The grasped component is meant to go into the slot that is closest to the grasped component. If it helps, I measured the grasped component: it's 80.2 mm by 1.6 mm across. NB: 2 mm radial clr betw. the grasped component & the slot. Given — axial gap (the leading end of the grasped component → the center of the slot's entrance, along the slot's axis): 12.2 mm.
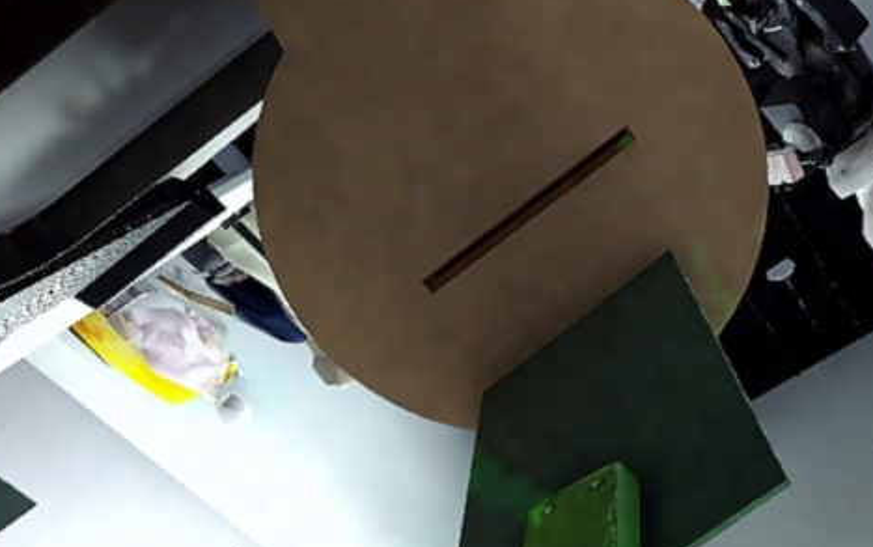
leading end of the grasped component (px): (575, 324)
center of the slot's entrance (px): (528, 211)
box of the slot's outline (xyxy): [421, 125, 636, 294]
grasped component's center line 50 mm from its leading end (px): (582, 402)
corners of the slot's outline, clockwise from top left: (421, 281), (626, 125), (636, 139), (432, 294)
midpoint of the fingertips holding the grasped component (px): (602, 508)
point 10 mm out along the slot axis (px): (529, 217)
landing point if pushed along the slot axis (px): (571, 312)
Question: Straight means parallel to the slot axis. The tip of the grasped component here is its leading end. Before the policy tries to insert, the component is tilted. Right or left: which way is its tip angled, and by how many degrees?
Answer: Right, 4.8 degrees
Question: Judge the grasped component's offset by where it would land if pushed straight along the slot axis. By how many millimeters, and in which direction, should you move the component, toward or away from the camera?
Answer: 37.9 mm toward the camera
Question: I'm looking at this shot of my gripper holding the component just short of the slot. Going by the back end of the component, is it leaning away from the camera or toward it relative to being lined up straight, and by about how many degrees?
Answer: Away from the camera, 3.0°
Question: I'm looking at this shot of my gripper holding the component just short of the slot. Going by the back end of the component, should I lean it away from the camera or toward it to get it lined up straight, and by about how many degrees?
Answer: Toward the camera, 3.0°
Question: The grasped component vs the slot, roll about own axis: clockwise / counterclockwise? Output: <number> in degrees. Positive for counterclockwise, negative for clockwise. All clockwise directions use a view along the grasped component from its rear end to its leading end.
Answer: 3.0
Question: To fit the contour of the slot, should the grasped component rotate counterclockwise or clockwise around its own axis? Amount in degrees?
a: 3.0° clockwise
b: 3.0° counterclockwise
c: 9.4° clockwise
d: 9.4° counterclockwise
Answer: a
